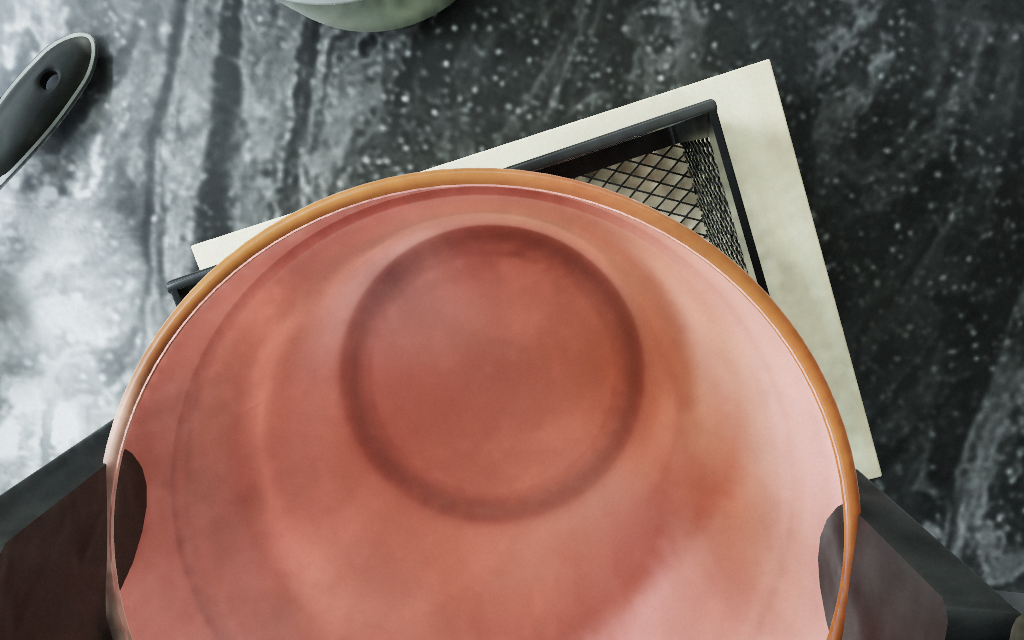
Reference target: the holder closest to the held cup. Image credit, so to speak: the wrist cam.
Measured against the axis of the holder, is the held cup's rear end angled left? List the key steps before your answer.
Leading end at [492, 374]
50 mm back along its center line: [485, 454]
If it were straight, that would be at [458, 464]
The difference has a component of 23.2 px right
At about 7.45 px/mm, that's 23.2 / 7.45 = 3.1 mm
Its rear end leans asin(3.1 / 50) = 4° that way, so its leading end points left
Answer: no
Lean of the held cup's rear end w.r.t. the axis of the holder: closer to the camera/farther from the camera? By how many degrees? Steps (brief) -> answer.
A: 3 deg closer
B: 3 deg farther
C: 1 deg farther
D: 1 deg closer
Leading end at [492, 374]
50 mm back along its center line: [485, 454]
If it were straight, that would be at [458, 464]
The difference has a component of 16.0 px closer to the camera
At about 7.08 px/mm, that's 16.0 / 7.08 = 2.3 mm
Its rear end leans asin(2.3 / 50) = 3° that way, so its leading end points farther from the camera
Answer: A
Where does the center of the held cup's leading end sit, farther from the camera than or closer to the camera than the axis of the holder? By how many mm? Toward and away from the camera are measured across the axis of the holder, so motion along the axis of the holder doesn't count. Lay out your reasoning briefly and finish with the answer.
Leading end at [492, 374], holder at [510, 432]
Gap along the axis ≈ 4.1 mm
Pushed straight in, it lands at [494, 369]
Its miss has a component of 55.3 px closer to the camera
Scale that way ≈ 4.92 px/mm
Offset = 55.3 / 4.92 = 11.2 mm
Answer: 11.2 mm closer
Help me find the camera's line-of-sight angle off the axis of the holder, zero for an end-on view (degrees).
18
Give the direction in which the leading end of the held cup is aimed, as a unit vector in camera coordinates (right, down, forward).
[0.00, -0.15, 0.99]
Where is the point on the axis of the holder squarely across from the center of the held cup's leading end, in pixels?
[508, 438]
